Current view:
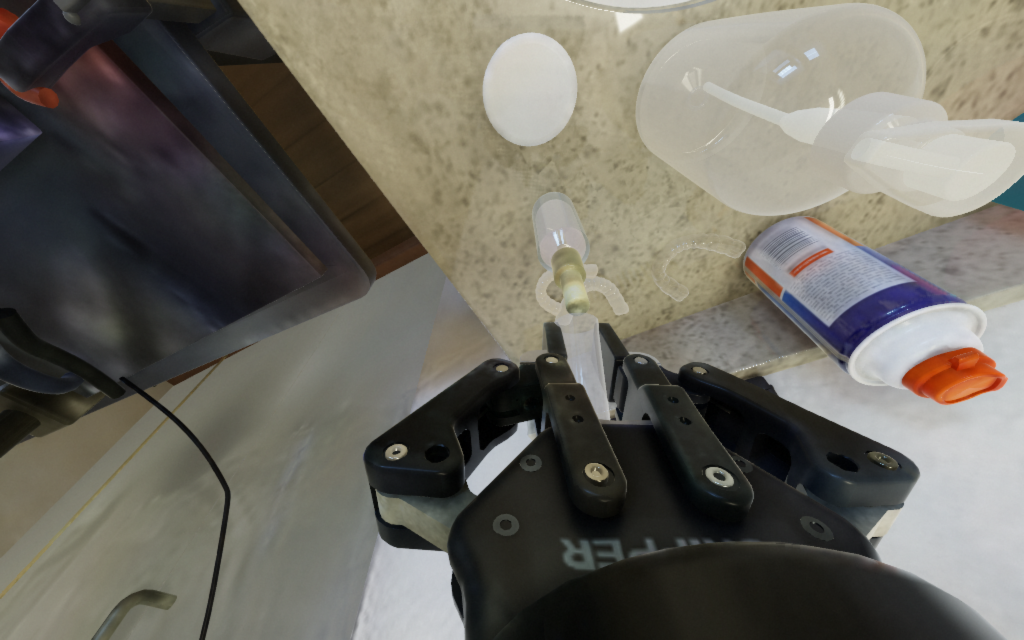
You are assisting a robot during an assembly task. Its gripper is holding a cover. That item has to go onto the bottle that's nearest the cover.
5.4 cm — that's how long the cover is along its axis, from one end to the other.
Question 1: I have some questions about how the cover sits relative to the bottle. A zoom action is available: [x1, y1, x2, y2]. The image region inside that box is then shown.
[500, 240, 650, 390]
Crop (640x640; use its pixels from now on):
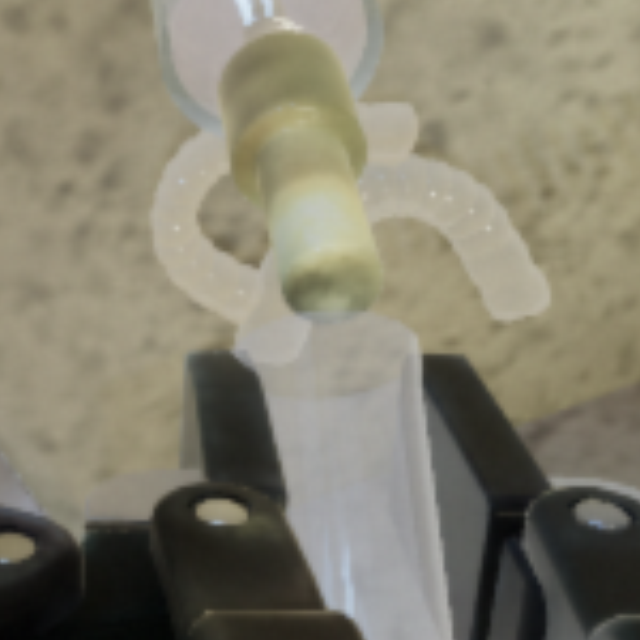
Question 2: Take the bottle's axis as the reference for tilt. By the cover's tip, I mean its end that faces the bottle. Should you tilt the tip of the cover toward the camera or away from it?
away
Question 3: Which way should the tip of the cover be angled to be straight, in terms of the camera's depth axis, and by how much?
Away from the camera, 21°
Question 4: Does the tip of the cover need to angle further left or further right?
Further left
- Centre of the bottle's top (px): (334, 288)
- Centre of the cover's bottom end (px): (323, 356)
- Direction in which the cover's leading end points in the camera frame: [0.01, -0.87, 0.50]
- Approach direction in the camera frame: [0.00, -0.62, 0.78]
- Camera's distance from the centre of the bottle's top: 17.5 cm
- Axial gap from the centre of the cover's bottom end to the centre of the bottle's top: 9.3 mm
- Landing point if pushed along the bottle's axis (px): (311, 307)
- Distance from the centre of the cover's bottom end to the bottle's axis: 3.6 mm
